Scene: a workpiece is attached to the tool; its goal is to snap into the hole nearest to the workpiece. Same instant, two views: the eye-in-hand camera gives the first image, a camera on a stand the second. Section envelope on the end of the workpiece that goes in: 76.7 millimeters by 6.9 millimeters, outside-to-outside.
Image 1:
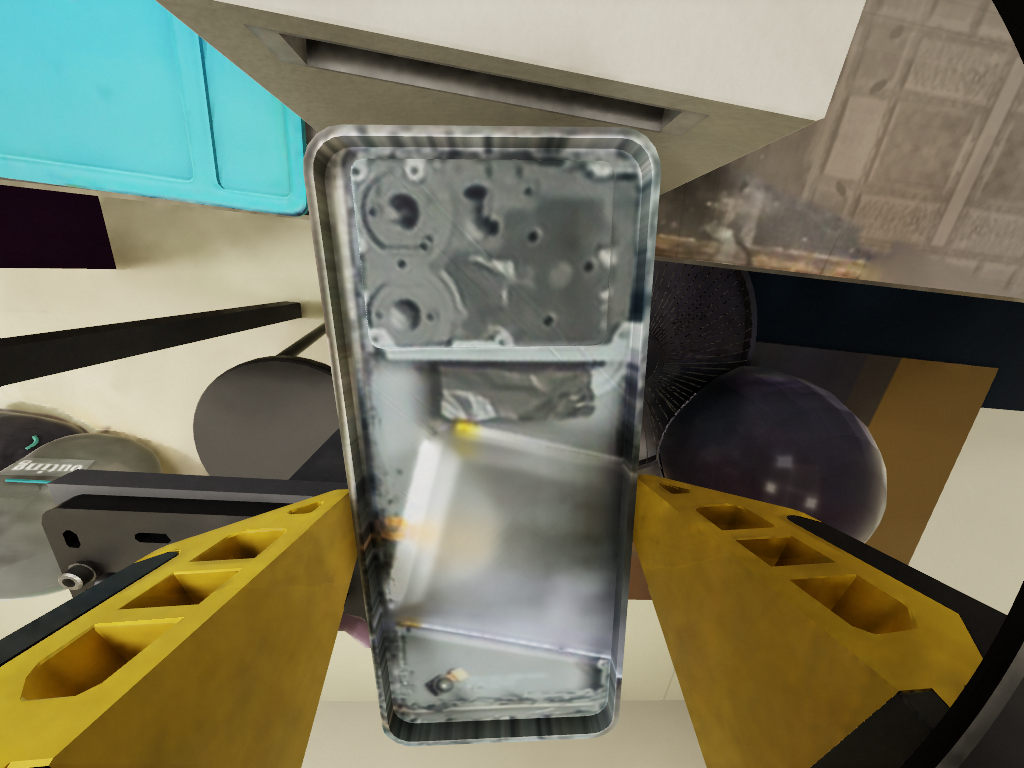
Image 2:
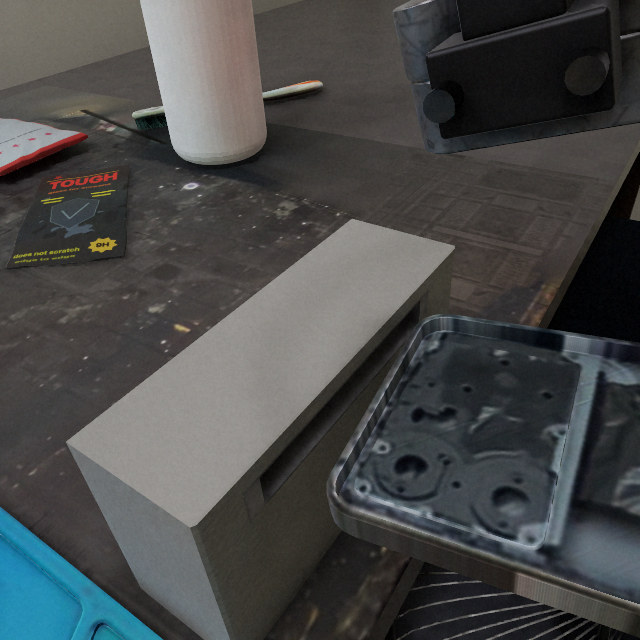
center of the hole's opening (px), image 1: (491, 88)
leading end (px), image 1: (486, 133)
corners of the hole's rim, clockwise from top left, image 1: (278, 33), (682, 111), (659, 131), (307, 65)
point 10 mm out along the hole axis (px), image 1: (486, 143)
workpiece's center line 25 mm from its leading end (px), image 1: (489, 255)
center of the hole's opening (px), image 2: (353, 387)
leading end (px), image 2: (379, 399)
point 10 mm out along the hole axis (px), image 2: (385, 401)
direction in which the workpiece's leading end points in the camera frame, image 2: [-0.88, -0.16, 0.45]
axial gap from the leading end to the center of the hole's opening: 8.4 mm
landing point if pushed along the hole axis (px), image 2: (353, 387)
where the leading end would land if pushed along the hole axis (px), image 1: (490, 87)

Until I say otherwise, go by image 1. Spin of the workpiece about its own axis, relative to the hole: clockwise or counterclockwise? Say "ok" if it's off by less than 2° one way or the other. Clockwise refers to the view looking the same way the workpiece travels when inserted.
ok

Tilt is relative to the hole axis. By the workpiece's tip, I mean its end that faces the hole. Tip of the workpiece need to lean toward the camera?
Yes

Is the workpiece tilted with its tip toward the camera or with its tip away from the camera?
It's tilted 6° with its tip away from the camera.

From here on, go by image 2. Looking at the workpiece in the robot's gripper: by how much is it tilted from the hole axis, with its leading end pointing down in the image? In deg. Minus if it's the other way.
10

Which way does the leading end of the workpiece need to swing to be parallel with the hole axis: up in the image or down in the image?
up
